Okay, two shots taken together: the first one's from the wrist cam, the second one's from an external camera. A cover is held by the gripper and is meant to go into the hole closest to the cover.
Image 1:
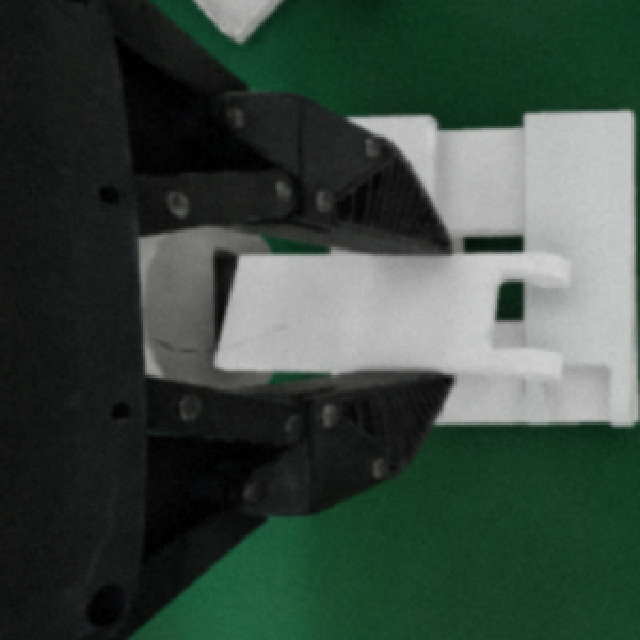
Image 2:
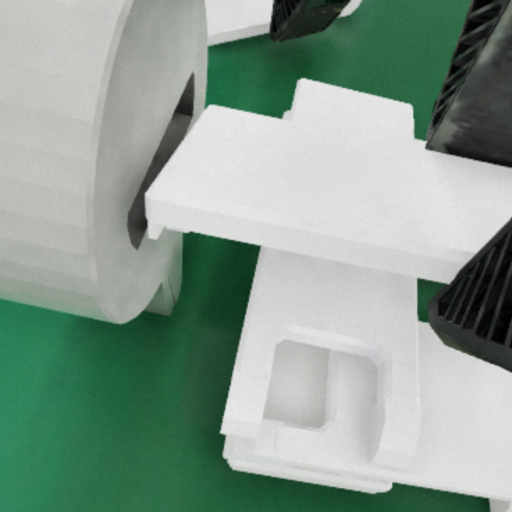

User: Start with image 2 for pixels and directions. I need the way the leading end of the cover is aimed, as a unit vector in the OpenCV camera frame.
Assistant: [-0.98, -0.20, -0.02]

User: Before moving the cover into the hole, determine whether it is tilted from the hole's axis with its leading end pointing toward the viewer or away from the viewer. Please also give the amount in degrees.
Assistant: away, 1 degree

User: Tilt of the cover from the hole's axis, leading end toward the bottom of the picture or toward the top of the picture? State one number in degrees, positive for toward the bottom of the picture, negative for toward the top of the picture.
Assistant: +1

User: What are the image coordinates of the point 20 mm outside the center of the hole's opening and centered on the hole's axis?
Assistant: [274, 181]

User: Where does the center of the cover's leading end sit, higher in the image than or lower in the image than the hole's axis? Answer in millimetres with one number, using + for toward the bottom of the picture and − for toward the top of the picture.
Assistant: +0.5

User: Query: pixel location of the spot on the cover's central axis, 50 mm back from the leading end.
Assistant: [451, 218]

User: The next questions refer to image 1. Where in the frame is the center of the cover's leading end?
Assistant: [235, 313]

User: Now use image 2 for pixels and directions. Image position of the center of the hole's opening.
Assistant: [166, 155]

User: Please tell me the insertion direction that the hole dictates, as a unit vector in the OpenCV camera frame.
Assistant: [-0.97, -0.22, -0.05]

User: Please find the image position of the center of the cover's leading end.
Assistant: [179, 162]

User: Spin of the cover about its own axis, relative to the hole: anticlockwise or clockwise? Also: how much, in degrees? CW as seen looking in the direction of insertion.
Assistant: clockwise, 18 degrees

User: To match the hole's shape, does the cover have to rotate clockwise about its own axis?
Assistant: no

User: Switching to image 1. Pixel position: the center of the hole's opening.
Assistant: [227, 310]

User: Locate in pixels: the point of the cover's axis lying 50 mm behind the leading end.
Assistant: [382, 314]

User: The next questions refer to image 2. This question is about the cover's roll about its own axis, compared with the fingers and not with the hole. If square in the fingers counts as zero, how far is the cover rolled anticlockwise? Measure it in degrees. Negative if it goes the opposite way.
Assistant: -20

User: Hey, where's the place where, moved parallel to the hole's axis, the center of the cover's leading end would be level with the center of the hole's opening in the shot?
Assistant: [165, 158]

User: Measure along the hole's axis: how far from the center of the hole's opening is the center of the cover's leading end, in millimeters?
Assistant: 2.7 mm

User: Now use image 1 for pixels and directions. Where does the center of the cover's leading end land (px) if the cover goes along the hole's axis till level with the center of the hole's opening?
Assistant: [227, 313]
